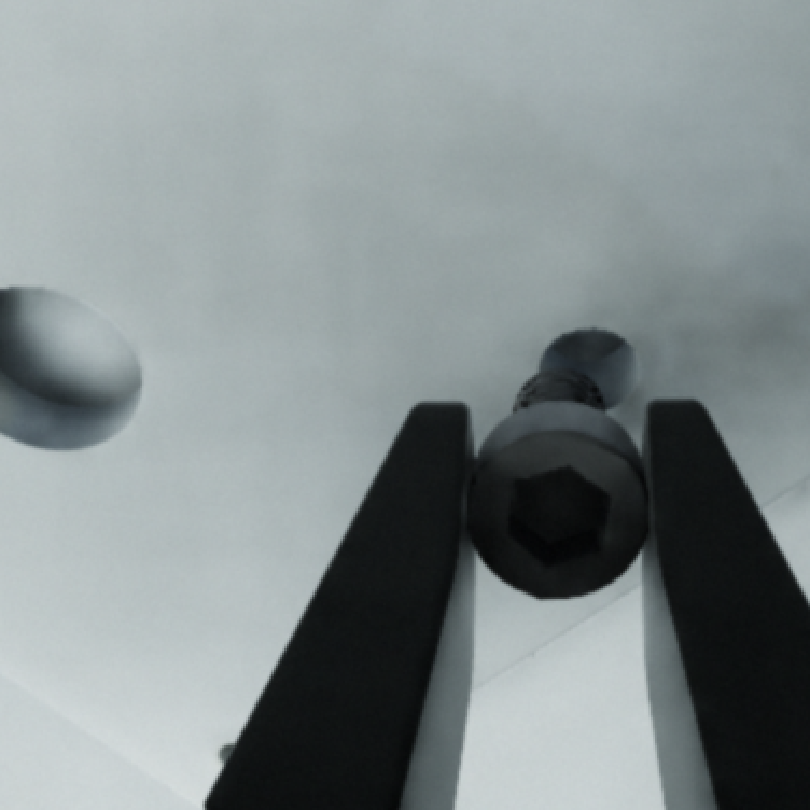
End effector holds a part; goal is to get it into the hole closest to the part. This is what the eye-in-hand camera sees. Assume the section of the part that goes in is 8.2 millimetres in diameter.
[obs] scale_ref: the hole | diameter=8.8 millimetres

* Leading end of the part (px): (559, 411)
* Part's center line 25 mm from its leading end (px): (558, 502)
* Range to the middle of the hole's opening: 12.3 cm
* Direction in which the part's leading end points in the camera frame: [0.00, -0.26, 0.97]
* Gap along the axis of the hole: 2.9 mm
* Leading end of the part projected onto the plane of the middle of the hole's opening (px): (559, 393)
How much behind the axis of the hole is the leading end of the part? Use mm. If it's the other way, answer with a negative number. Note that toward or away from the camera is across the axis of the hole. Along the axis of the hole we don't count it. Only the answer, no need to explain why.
2.2
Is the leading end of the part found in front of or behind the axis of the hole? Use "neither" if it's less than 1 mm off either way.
Behind
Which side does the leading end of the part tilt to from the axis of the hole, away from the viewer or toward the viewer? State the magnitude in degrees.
Away, 18°
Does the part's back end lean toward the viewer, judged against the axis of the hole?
Yes
